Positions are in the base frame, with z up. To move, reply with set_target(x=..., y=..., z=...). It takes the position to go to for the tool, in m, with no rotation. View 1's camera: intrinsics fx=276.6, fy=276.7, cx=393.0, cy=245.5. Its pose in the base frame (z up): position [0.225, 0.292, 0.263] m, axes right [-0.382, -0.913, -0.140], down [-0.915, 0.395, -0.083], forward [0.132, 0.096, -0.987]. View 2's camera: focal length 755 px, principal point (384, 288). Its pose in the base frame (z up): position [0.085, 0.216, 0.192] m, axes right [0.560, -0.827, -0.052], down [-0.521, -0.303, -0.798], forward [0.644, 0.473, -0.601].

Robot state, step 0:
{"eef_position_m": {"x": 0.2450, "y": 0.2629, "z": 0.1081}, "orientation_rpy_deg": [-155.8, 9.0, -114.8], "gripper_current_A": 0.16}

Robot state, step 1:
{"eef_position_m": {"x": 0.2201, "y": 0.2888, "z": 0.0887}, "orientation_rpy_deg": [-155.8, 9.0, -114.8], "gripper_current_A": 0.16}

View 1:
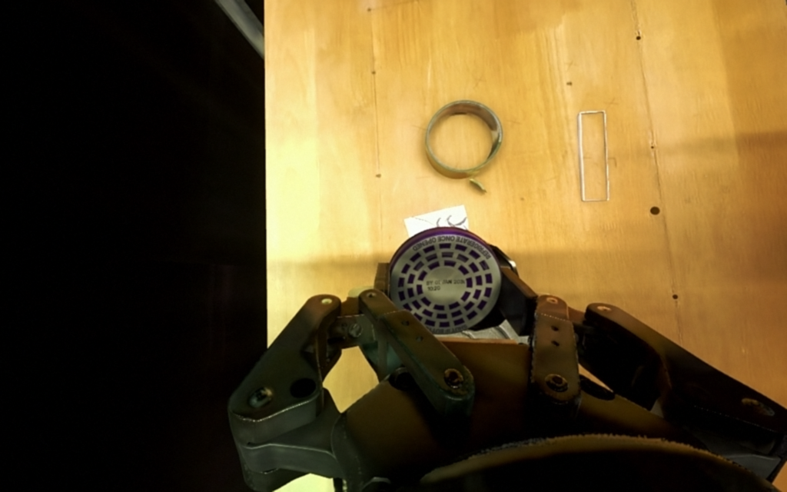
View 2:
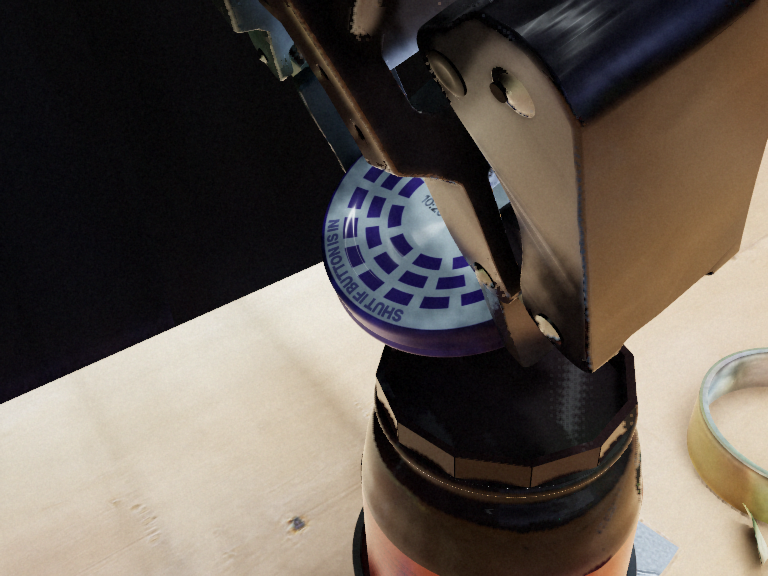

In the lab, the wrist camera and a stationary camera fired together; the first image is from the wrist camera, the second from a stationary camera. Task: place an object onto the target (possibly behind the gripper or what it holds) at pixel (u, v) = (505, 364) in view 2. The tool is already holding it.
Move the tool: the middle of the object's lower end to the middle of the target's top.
set_target(x=0.2076, y=0.2702, z=0.0648)

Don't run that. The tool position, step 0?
{"x": 0.2450, "y": 0.2629, "z": 0.1081}
